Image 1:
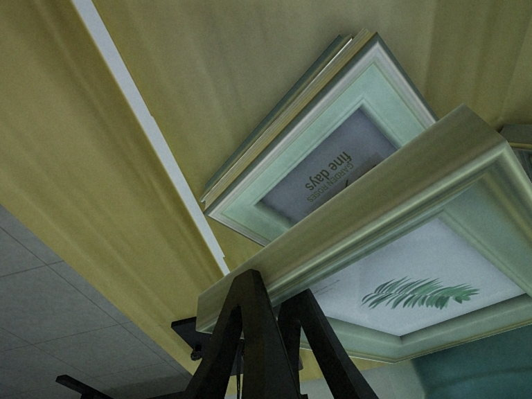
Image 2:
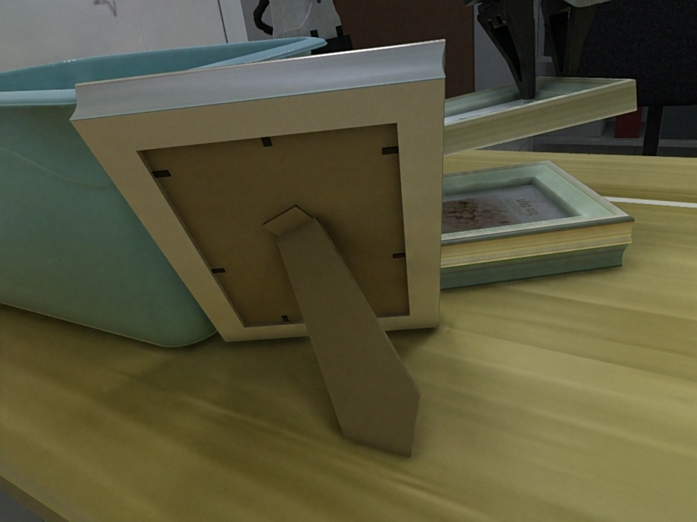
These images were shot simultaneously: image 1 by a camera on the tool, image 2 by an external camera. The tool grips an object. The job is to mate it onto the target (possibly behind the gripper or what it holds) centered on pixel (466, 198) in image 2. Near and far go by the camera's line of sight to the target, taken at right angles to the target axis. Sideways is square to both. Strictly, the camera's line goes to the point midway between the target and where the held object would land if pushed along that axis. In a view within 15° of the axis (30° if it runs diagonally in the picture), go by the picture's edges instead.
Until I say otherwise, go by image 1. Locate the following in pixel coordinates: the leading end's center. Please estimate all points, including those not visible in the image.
(402, 283)
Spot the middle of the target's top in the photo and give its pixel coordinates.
(369, 218)
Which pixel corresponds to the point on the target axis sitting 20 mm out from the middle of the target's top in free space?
(381, 238)
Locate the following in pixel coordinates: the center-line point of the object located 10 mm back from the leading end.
(410, 299)
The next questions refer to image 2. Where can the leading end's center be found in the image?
(457, 133)
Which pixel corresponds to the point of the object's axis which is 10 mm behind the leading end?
(455, 120)
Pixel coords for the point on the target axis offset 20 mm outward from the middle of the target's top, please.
(465, 174)
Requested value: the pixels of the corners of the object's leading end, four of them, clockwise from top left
(328, 150), (542, 99), (636, 110), (338, 182)
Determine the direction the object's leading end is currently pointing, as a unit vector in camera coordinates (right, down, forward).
[0.22, 0.91, 0.34]
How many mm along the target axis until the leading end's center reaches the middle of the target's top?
51.7 mm
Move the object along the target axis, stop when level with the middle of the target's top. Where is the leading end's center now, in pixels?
(458, 198)
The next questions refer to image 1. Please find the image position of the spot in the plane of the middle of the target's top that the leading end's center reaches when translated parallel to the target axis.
(369, 224)
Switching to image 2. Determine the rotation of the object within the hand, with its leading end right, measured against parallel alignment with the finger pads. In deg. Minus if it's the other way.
0.6
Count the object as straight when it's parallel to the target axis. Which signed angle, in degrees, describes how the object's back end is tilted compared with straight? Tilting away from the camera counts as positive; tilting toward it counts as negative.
+4.8°
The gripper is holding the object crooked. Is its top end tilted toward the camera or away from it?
away
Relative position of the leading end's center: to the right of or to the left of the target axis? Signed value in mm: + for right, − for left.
-5.6
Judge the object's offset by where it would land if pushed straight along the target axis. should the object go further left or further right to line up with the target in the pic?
further right
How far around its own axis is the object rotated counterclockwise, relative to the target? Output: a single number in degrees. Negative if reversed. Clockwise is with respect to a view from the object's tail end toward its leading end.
2.2
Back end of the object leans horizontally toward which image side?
Left
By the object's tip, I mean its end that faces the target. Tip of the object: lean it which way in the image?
Left
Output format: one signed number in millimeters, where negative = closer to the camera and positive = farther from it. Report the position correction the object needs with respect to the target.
-2.2
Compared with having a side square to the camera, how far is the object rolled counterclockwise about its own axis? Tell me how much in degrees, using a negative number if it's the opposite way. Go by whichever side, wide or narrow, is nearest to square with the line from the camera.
14.0
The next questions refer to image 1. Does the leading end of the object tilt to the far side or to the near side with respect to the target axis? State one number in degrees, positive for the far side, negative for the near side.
-7.2
